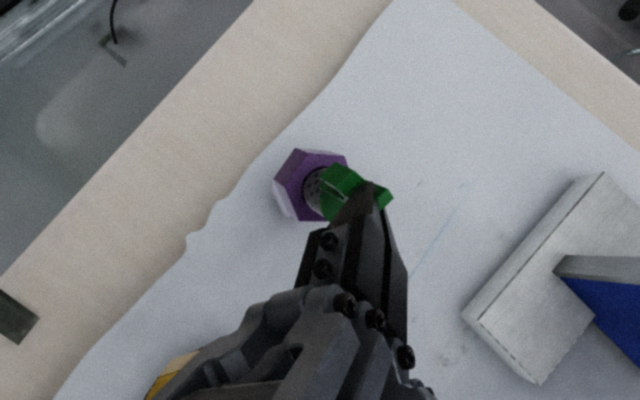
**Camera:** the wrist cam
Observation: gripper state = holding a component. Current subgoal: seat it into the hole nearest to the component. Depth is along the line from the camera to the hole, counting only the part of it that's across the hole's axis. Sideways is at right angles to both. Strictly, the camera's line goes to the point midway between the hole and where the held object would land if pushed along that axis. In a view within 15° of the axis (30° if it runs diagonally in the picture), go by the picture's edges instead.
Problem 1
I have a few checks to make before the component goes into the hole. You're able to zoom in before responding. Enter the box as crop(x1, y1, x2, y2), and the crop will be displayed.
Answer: crop(250, 100, 410, 260)
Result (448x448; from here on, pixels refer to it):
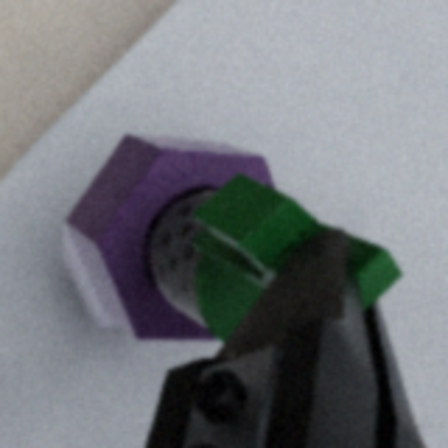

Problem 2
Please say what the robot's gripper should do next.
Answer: Move the component 2.1 mm to the far side. Then slide it straight in.
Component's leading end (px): [199, 246]
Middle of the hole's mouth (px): [202, 249]
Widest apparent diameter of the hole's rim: 129 px
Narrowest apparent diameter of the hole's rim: 113 px
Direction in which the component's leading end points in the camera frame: [-0.41, -0.25, 0.88]
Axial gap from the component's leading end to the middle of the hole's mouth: 2.1 mm
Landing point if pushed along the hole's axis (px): [194, 244]
